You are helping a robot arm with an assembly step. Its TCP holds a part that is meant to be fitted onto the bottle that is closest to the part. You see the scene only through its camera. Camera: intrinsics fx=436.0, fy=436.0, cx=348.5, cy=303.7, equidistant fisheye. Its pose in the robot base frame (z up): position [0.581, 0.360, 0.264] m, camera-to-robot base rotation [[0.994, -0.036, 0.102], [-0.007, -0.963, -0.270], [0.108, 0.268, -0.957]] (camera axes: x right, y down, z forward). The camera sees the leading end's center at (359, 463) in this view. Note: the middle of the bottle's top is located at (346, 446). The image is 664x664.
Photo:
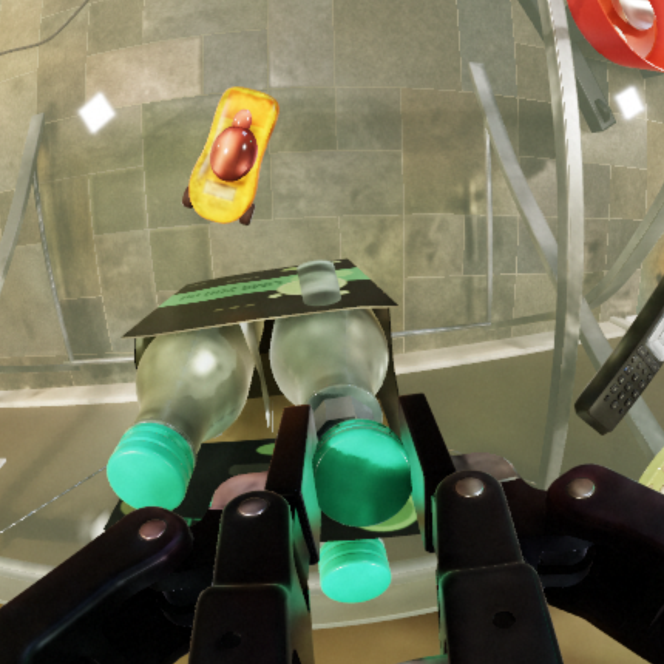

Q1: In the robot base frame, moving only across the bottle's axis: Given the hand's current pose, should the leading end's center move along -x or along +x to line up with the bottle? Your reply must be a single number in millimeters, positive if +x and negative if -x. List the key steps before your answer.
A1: Move right ≈ -2.7 mm, along [0.99, 0.16, 0.00]
Move farther from the camera ≈ -2.3 mm, along [0.16, -0.99, 0.00]
x: -2.7 × 0.99 + -2.3 × 0.16 = -3.0 mm
Answer: -3.0
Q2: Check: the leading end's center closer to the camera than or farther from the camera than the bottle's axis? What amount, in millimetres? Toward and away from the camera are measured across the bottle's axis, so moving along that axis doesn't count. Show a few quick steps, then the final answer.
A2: Leading end at (359, 463), bottle at (346, 446)
Gap along the axis ≈ 6.0 mm
Pushed straight on, it lands at (356, 451)
Its miss has a component of 6.7 px farther from the camera
Scale that way ≈ 2.88 px/mm
Offset = 6.7 / 2.88 = 2.3 mm
Answer: farther, 2.3 mm
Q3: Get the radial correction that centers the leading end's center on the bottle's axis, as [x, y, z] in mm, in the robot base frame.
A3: [-3.0, 1.9, 0.0]
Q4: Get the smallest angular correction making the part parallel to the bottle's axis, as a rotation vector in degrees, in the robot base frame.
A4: [21, 5, 0]
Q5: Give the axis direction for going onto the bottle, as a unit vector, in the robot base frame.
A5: [0.00, 0.00, -1.00]
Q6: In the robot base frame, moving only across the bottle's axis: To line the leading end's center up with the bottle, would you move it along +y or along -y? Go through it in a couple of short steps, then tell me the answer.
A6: Move right ≈ -2.7 mm, along [0.99, 0.16, 0.00]
Move farther from the camera ≈ -2.3 mm, along [0.16, -0.99, 0.00]
y: -2.7 × 0.16 + -2.3 × -0.99 = 1.8 mm
Answer: +y
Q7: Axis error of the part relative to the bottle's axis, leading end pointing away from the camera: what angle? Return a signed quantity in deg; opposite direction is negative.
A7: 21
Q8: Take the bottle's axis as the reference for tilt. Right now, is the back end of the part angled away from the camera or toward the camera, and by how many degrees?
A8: Toward the camera, 21 degrees
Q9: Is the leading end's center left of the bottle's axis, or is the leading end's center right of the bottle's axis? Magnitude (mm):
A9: right, 2.7 mm
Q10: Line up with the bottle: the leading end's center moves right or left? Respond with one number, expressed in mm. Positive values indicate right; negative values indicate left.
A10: -2.7
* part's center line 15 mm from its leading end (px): (361, 480)
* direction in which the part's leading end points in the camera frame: [-0.01, 0.09, 1.00]
